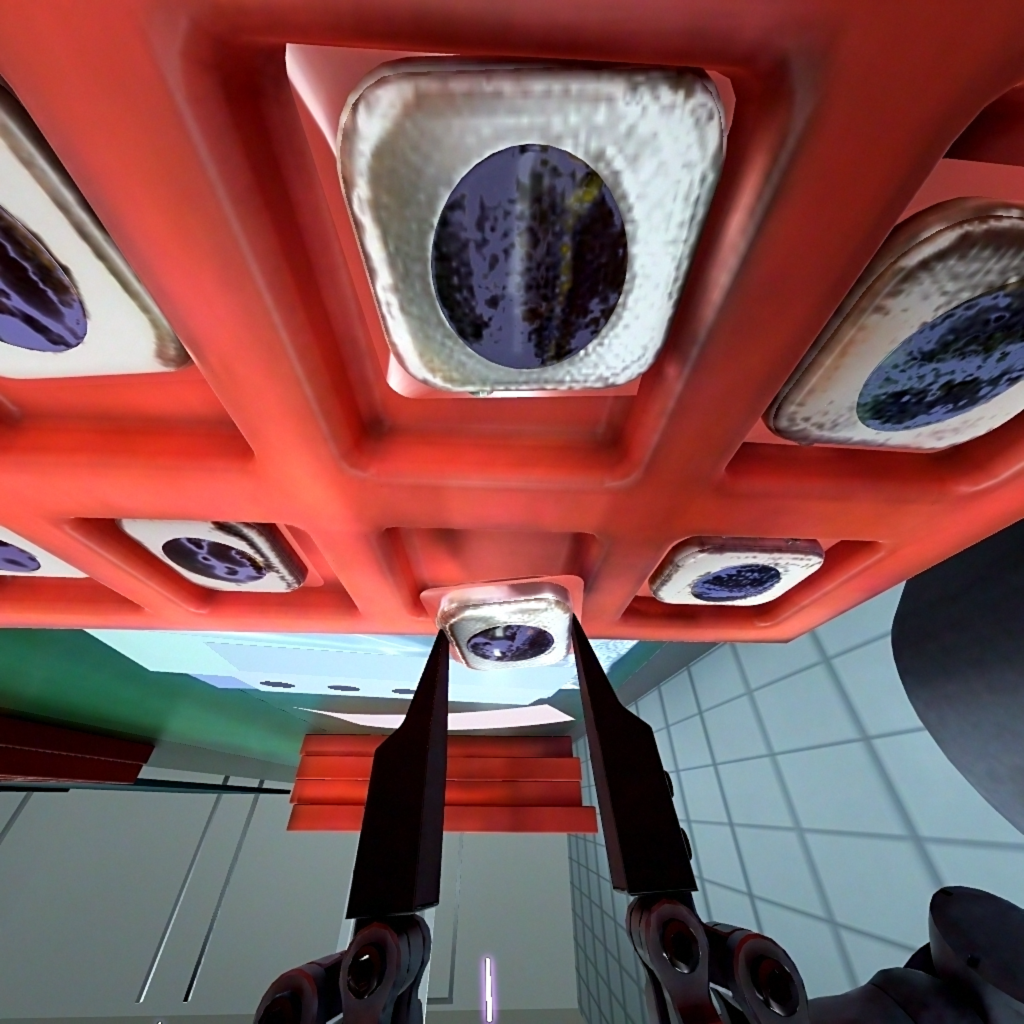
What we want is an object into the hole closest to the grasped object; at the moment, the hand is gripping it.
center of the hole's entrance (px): (491, 585)
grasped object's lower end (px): (509, 614)
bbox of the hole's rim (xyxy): [372, 526, 608, 624]
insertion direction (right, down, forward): [0.01, -0.78, 0.62]
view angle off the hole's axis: 63.0°
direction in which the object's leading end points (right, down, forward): [-0.05, -0.73, 0.68]
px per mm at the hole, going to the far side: 1.5
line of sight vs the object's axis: 62.3°
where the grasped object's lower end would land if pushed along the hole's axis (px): (509, 598)
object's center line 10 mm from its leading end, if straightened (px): (508, 645)

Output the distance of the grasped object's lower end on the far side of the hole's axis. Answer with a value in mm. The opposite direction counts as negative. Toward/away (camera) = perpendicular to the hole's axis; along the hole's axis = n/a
9

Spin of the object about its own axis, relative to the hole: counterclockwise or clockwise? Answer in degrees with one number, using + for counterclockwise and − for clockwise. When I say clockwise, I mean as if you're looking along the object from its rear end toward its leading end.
8.7

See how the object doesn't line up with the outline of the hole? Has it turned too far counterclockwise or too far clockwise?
counterclockwise

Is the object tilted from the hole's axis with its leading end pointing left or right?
left

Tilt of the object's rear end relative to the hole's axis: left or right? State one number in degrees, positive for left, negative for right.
-3.1

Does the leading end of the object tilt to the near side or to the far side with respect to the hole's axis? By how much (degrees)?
far side, 5.0°

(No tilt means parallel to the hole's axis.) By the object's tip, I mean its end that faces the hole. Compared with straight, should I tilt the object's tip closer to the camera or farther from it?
Closer to the camera.

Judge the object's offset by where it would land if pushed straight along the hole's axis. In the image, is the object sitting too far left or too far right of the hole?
Right

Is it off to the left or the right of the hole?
right
